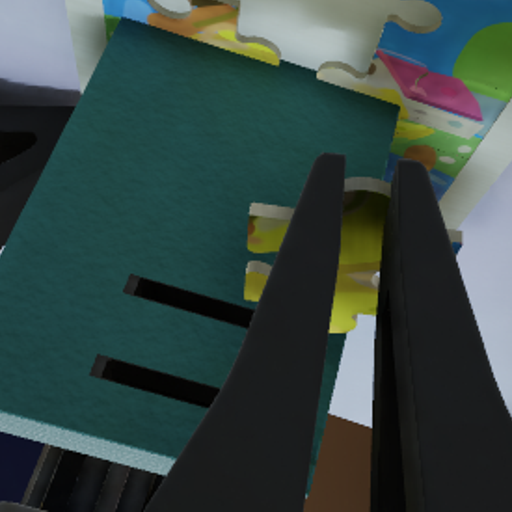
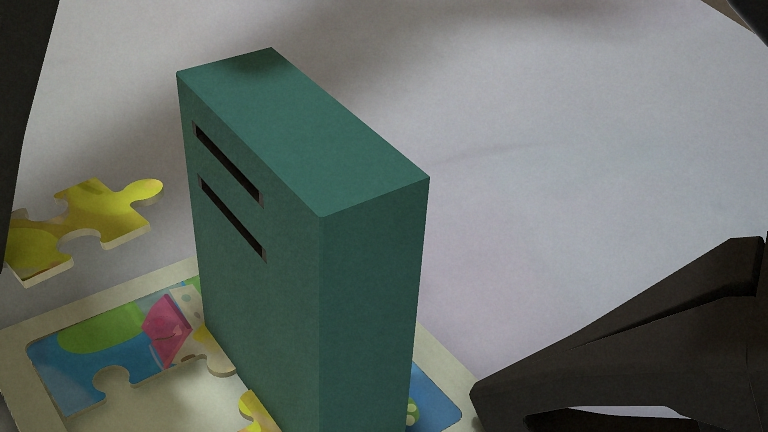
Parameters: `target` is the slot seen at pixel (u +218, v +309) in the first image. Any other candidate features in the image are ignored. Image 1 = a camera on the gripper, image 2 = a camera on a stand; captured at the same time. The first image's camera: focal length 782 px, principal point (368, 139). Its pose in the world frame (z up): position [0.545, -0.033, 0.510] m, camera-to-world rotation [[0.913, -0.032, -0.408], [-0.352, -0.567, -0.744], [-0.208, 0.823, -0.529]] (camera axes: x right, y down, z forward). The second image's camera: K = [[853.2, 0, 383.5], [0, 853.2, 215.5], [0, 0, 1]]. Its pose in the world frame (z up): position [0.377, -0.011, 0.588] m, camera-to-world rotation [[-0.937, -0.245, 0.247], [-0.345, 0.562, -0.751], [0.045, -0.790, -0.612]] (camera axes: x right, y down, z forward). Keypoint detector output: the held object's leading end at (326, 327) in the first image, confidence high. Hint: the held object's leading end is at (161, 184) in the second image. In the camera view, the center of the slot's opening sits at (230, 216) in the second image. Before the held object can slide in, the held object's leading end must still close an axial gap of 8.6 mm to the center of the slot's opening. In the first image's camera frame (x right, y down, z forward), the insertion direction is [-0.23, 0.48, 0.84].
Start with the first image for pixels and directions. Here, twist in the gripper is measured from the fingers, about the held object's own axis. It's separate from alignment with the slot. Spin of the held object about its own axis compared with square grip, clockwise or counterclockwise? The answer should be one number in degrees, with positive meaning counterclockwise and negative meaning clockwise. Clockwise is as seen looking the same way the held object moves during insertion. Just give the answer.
-1
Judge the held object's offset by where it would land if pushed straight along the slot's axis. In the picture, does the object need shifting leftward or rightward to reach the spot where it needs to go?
It needs shifting leftward.
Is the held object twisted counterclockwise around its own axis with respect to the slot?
yes
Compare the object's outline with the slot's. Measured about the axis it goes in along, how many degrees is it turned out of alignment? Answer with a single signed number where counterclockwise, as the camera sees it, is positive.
+8 degrees
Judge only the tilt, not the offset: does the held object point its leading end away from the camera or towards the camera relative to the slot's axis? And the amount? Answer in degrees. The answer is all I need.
2° towards
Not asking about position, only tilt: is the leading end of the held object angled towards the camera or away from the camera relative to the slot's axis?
towards
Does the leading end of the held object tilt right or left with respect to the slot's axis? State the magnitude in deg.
6° right
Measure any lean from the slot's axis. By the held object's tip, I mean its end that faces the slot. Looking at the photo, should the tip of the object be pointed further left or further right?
It should be pointed further left.
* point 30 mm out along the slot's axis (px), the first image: (232, 250)
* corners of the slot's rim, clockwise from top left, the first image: (140, 277), (300, 324), (295, 341), (133, 294)
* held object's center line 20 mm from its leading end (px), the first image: (340, 281)
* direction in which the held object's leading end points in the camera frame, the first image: [-0.15, 0.55, 0.82]
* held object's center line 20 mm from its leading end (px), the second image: (83, 219)
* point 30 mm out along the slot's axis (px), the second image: (104, 260)
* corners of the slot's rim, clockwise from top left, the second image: (200, 177), (261, 246), (262, 258), (202, 188)
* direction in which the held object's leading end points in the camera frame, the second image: [0.76, -0.41, 0.50]
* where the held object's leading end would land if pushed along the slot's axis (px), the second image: (194, 174)
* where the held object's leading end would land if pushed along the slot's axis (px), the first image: (317, 340)
